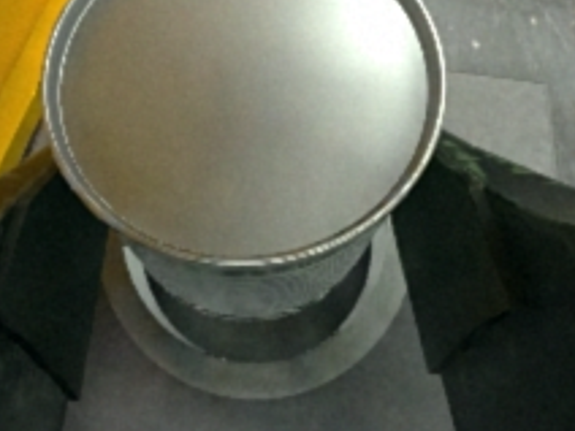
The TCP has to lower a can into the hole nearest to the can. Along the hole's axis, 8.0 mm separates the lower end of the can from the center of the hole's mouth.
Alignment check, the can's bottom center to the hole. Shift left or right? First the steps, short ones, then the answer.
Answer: Bottom at [248, 179], hole at [254, 210]
Gap along the axis ≈ 8.0 mm
Pushed straight in, it lands at [249, 188]
Its miss has a component of 4.5 px left
Scale that way ≈ 3.69 px/mm
Offset = 4.5 / 3.69 = 1.2 mm
Final answer: right
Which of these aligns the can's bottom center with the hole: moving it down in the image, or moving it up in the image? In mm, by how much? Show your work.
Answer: Bottom at [248, 179], hole at [254, 210]
Gap along the axis ≈ 8.0 mm
Pushed straight in, it lands at [249, 188]
Its miss has a component of 22.1 px up in the image
Scale that way ≈ 3.74 px/mm
Offset = 22.1 / 3.74 = 5.9 mm
Final answer: 5.9 mm down
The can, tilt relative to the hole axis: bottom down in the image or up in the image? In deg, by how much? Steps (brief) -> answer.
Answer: Bottom at [248, 179]
50 mm back along its center line: [244, 94]
If it were straight, that would be at [241, 104]
The difference has a component of 10.7 px up in the image
At about 4.91 px/mm, that's 10.7 / 4.91 = 2.2 mm
Its top leans asin(2.2 / 50) = 3° that way, so its bottom points down in the image
Final answer: 3 degrees down
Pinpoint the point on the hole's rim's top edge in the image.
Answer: [252, 89]
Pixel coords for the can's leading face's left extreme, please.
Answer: [122, 180]
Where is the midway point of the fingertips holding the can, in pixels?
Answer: [245, 102]
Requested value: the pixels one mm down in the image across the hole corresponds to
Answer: 3.8
